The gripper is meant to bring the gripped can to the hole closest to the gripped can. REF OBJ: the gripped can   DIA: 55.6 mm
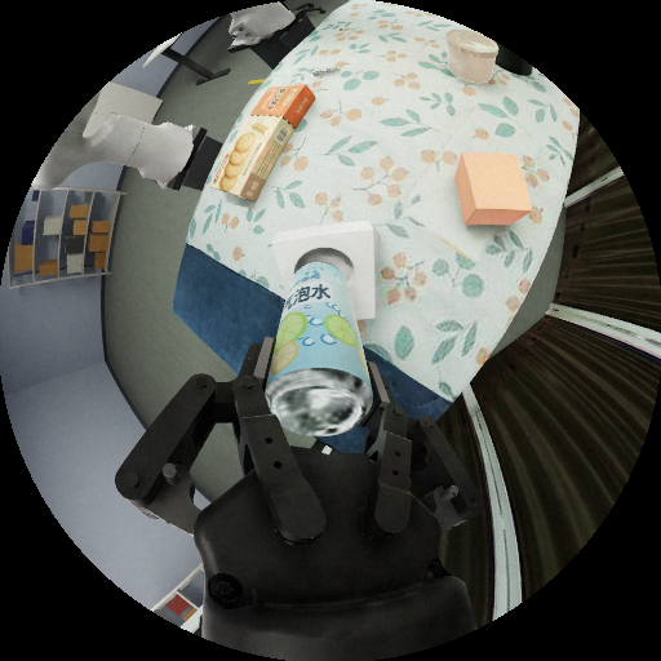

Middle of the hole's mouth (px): [324, 275]
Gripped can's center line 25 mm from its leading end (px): [318, 296]
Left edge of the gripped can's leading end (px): [293, 285]
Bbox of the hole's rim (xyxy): [293, 247, 355, 299]
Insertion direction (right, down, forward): [-0.02, -0.69, 0.72]
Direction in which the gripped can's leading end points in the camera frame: [-0.04, -0.59, 0.81]
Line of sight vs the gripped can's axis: 25°
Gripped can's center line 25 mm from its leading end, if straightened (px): [318, 300]
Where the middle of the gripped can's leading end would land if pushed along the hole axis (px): [319, 282]
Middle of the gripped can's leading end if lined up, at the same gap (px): [324, 278]

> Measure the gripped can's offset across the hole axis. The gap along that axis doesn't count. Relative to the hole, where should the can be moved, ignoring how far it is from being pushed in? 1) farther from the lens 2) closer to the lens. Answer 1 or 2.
2

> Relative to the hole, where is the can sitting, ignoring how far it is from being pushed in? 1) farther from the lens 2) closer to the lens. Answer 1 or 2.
1

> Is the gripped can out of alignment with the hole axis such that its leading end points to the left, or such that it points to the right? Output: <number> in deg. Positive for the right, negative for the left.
-1

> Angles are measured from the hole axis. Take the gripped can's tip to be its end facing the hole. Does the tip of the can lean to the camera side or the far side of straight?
It leans to the far side, by 8°.
